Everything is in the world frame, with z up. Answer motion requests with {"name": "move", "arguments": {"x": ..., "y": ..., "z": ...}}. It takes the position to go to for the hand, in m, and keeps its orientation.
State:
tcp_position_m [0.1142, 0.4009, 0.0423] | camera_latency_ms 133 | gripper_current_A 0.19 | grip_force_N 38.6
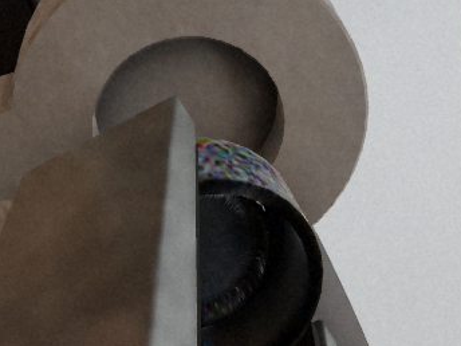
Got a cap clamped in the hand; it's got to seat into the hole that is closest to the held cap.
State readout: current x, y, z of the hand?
[0.1142, 0.4009, 0.0423]
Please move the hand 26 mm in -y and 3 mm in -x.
{"name": "move", "arguments": {"x": 0.1112, "y": 0.3749, "z": 0.0423}}
